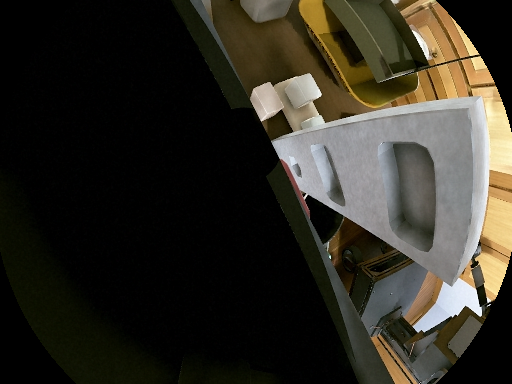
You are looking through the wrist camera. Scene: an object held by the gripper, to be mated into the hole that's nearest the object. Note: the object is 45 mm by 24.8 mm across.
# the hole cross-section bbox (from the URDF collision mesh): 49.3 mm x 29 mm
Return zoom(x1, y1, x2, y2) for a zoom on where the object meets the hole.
zoom(260, 70, 440, 250)
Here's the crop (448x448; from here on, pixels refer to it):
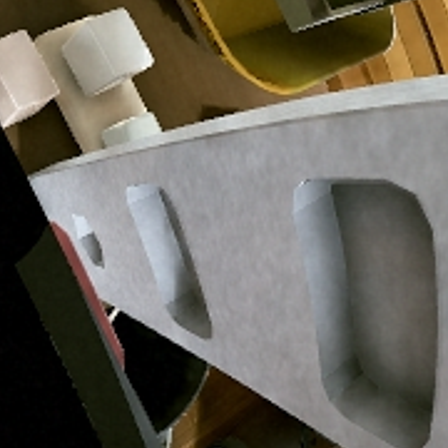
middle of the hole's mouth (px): (169, 262)
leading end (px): (89, 291)
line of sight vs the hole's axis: 66°
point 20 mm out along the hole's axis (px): (113, 291)
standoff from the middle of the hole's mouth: 29 mm
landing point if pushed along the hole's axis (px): (178, 245)
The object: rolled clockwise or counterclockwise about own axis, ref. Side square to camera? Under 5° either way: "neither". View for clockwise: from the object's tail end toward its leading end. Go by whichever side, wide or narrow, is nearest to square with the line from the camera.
clockwise
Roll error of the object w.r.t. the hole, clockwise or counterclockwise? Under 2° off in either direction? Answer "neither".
counterclockwise
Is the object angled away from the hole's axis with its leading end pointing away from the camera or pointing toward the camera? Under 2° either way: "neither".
neither
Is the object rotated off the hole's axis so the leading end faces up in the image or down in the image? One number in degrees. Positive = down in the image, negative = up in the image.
-2
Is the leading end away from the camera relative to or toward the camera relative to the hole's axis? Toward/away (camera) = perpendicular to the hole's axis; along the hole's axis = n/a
toward
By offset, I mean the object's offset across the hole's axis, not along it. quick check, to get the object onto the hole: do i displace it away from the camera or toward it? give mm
away from the camera, 11 mm
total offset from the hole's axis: 11 mm
